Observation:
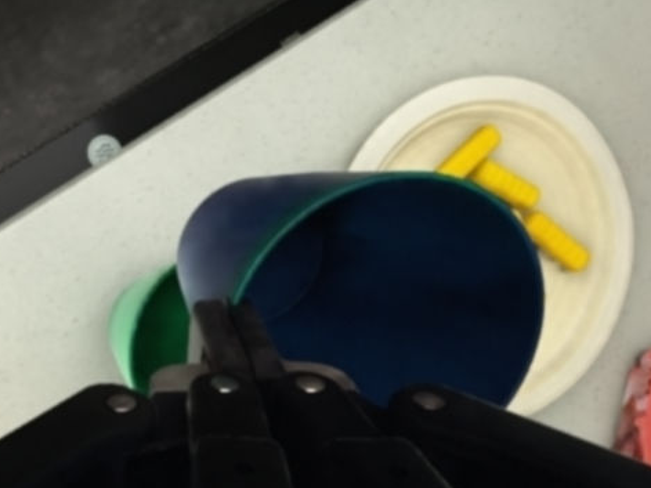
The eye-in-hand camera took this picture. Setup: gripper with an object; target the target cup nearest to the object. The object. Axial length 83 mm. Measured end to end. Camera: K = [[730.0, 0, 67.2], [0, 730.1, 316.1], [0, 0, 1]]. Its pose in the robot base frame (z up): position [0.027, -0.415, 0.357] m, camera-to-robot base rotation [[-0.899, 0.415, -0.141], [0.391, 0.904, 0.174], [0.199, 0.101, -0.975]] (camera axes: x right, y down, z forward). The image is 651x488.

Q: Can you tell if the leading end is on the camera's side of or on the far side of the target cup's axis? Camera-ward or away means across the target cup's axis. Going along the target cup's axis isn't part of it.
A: camera's side

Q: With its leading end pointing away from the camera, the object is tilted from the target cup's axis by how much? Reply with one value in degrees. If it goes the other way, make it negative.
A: 0

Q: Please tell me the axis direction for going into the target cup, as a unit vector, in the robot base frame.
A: [0.00, 0.00, -1.00]

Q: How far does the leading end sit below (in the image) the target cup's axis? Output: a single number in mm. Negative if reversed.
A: -35.3

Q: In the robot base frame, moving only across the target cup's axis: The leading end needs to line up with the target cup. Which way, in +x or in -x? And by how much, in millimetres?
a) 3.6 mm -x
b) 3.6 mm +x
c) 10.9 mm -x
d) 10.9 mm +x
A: d

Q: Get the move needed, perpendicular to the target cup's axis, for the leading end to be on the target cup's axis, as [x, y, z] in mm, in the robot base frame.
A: [10.9, 35.5, 0.0]

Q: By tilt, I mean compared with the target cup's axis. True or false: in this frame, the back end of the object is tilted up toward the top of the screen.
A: False

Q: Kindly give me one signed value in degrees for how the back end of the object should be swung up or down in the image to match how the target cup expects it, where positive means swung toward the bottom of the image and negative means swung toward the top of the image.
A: -14°

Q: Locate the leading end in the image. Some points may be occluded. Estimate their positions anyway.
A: (250, 253)

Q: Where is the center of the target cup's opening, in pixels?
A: (230, 352)

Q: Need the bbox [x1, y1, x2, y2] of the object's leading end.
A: [176, 176, 323, 326]

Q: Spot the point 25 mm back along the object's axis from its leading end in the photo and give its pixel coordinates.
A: (281, 274)

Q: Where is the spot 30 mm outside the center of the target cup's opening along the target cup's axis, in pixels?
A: (268, 365)

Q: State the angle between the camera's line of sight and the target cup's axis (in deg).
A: 26

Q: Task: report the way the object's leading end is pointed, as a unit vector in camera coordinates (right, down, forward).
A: [-0.14, -0.33, 0.93]

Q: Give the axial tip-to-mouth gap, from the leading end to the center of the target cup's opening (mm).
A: 22.9

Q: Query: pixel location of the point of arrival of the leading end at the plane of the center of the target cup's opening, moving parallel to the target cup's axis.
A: (222, 252)

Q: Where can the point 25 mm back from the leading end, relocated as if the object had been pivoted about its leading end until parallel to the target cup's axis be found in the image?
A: (287, 255)
